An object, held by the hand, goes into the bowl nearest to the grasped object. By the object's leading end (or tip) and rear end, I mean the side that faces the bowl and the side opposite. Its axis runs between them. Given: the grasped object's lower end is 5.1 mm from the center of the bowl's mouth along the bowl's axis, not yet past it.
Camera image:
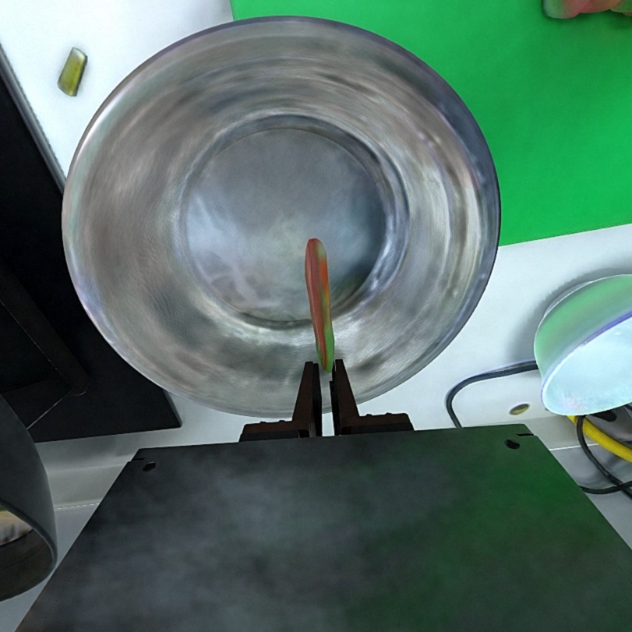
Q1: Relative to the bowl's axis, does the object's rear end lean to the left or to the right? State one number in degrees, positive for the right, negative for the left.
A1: 9

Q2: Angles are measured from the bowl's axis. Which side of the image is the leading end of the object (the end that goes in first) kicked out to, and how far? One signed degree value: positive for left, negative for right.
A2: 9°

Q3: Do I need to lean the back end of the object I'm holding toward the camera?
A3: No.

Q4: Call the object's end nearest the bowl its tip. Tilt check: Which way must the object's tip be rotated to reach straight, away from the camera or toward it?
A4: The tip must be rotated 3° toward the camera.

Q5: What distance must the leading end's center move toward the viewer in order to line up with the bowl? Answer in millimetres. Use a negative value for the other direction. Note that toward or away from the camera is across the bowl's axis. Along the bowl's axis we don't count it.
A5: -1.9
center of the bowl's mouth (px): [295, 303]
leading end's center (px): [312, 302]
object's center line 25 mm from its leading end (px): [327, 329]
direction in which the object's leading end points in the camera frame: [-0.28, -0.66, 0.70]
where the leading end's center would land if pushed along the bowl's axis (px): [311, 297]
